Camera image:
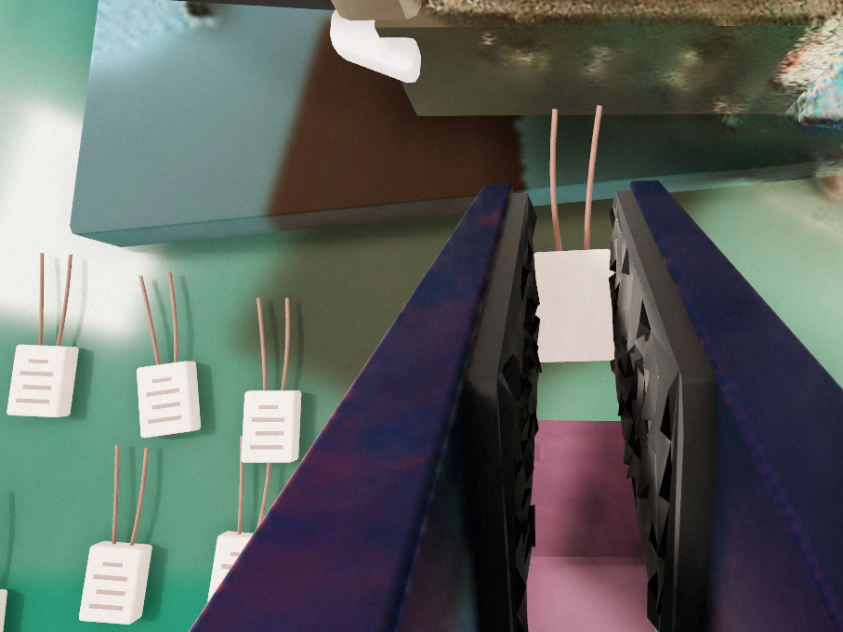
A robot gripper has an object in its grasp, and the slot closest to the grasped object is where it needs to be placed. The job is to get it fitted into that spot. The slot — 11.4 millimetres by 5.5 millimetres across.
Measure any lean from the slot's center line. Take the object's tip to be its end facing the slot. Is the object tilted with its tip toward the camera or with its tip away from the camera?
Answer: It's tilted 19° with its tip toward the camera.
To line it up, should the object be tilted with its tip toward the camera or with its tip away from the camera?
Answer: Tilt it 19° with its tip away from the camera.
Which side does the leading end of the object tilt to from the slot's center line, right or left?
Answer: right
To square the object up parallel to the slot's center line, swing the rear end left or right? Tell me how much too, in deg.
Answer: 3 degrees right
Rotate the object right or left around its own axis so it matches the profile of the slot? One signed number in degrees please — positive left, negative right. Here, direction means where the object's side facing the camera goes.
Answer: -10
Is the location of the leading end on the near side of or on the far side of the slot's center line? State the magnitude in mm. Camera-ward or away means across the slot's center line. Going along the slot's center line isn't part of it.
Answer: 2.9 mm to the near side
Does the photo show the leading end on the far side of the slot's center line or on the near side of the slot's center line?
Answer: near side
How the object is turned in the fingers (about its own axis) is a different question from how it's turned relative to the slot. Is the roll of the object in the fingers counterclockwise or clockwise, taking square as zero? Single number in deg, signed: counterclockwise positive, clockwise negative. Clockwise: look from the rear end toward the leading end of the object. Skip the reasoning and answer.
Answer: -8
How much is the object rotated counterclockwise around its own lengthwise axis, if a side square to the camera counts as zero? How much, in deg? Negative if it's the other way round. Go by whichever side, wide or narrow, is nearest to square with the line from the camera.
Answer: -7
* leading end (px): (576, 360)
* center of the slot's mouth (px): (503, 451)
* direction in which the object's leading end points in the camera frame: [0.03, 1.00, -0.08]
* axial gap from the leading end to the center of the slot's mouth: 14.9 mm
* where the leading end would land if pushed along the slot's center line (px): (573, 462)
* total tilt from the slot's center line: 19 degrees
